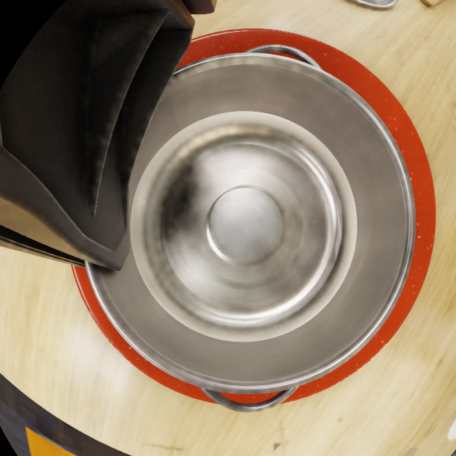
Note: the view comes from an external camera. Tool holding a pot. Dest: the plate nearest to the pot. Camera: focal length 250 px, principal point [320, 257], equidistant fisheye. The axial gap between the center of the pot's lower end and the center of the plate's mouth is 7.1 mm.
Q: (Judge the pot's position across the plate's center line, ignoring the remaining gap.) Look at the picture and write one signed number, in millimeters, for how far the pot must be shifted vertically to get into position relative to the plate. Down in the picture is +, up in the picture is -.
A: -6.6 mm
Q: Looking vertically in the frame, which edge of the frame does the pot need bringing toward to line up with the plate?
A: The top edge
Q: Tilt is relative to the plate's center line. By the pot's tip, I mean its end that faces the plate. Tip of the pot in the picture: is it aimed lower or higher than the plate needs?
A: lower
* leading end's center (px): [246, 225]
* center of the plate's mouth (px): [277, 212]
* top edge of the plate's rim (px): [284, 34]
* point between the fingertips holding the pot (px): [114, 261]
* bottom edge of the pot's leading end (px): [252, 320]
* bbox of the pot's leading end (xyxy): [151, 134, 334, 319]
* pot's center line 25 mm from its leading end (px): [253, 220]
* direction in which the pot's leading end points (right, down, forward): [-0.40, -0.05, 0.91]
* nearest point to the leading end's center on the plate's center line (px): [280, 211]
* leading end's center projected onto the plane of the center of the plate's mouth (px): [244, 224]
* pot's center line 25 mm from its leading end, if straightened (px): [253, 225]
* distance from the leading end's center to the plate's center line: 19.6 mm
